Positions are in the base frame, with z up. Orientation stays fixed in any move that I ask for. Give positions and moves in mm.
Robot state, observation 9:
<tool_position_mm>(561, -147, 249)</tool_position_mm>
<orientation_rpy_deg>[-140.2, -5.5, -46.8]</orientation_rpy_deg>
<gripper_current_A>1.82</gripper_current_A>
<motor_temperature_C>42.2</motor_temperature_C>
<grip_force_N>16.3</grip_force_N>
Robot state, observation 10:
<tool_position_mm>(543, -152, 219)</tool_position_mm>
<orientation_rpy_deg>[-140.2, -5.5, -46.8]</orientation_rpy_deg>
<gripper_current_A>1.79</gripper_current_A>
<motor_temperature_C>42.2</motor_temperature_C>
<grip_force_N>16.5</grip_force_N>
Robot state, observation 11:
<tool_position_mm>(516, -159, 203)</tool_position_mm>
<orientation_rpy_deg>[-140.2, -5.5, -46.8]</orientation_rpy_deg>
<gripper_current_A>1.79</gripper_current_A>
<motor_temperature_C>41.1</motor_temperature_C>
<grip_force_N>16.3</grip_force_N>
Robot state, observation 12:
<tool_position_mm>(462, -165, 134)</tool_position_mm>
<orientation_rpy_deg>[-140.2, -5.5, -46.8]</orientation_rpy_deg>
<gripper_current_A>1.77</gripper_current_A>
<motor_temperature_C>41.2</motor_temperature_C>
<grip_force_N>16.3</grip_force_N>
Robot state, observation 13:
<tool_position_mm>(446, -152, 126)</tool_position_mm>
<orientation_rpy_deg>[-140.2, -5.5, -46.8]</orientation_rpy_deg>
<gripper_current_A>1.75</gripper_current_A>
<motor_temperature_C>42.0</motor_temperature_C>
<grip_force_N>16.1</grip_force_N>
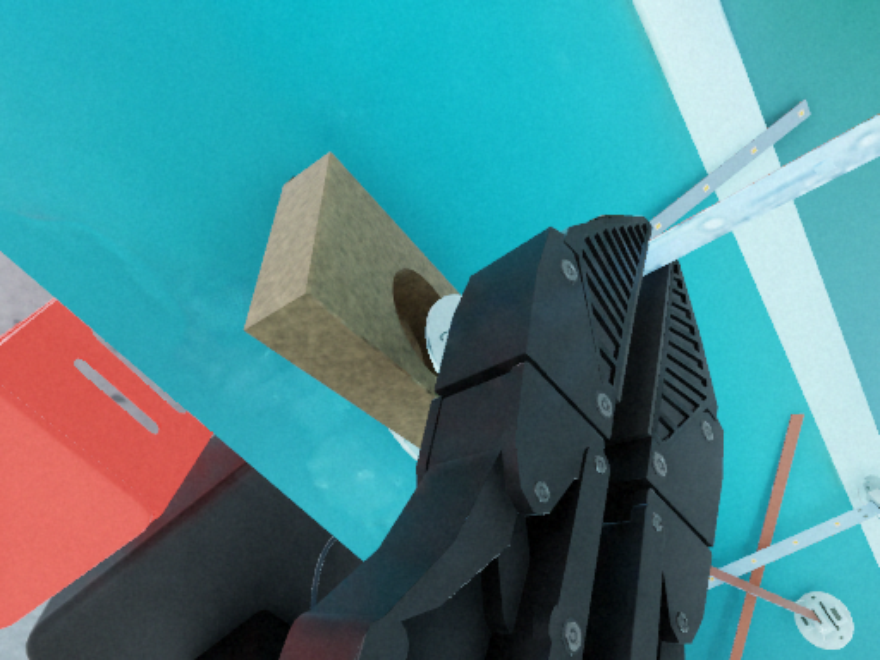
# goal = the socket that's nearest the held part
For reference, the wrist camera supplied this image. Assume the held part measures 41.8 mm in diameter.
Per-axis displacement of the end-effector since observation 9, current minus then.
(-115, -5, -123)
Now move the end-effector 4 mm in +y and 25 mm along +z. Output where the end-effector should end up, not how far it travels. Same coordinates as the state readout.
(446, -148, 151)
